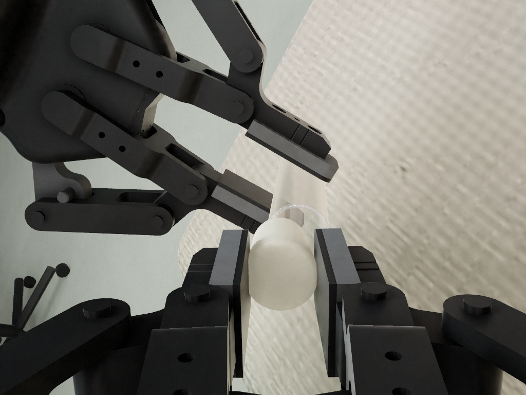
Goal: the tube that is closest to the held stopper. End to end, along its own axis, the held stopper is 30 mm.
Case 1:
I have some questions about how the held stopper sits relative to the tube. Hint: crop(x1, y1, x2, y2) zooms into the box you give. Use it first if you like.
crop(230, 200, 370, 340)
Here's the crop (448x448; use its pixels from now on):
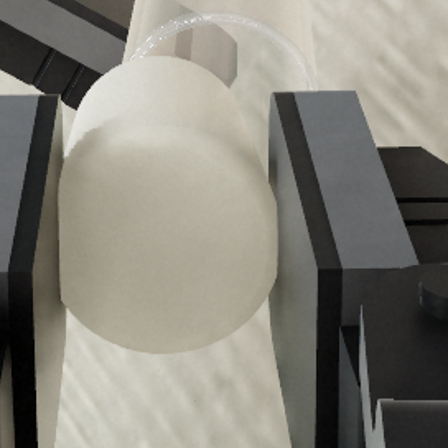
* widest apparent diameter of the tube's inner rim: 180 px
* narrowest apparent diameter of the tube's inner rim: 169 px
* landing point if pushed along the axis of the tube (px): [162, 112]
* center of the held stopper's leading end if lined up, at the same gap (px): [215, 136]
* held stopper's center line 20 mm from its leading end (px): [161, 205]
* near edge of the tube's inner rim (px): [225, 25]

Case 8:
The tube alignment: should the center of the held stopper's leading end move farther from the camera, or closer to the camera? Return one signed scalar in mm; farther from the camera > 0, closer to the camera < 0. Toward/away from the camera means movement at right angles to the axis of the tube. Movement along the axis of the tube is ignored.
-0.5
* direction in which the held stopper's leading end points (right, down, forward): [0.01, -0.22, 0.98]
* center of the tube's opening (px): [216, 112]
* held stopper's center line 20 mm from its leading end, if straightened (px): [147, 216]
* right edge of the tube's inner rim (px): [307, 121]
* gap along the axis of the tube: 7.0 mm

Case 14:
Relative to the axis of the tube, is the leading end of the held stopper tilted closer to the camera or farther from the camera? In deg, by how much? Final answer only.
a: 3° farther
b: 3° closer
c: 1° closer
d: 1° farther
a

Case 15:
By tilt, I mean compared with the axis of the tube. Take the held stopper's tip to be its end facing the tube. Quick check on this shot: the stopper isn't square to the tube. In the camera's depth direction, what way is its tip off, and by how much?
Away from the camera, 3°
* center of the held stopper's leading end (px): [158, 136]
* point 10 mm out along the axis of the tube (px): [214, 147]
